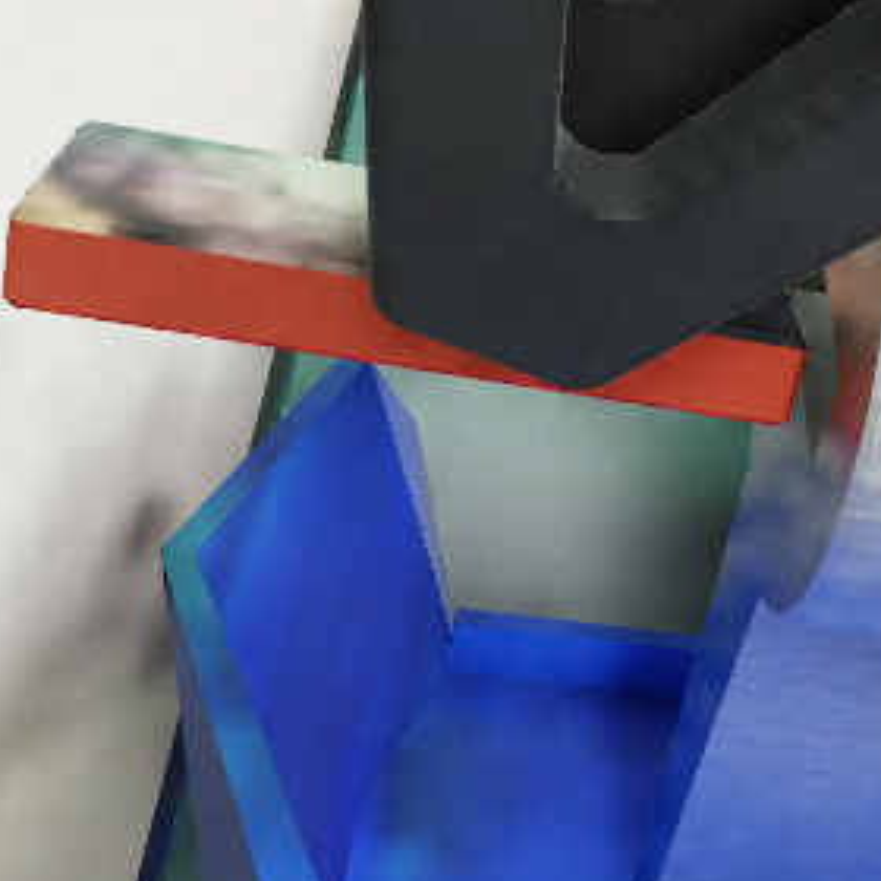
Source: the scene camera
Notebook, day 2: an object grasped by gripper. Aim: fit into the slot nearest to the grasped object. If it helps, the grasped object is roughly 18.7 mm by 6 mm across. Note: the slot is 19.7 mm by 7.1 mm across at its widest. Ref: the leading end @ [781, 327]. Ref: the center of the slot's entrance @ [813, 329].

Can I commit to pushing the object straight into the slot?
Not yet. Roll the object 15° clockwise, as seen from its tail end. Then guide it straight in.
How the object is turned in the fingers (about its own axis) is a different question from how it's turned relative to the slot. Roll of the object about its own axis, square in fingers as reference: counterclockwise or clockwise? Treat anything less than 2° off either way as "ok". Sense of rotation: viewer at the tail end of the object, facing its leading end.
counterclockwise
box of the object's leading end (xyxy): [753, 236, 813, 431]
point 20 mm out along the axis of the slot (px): [514, 280]
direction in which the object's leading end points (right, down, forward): [0.97, 0.17, 0.18]
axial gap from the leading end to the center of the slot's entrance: 2.2 mm
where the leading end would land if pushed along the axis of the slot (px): [812, 333]
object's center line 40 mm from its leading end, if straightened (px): [163, 227]
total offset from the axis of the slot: 0.3 mm
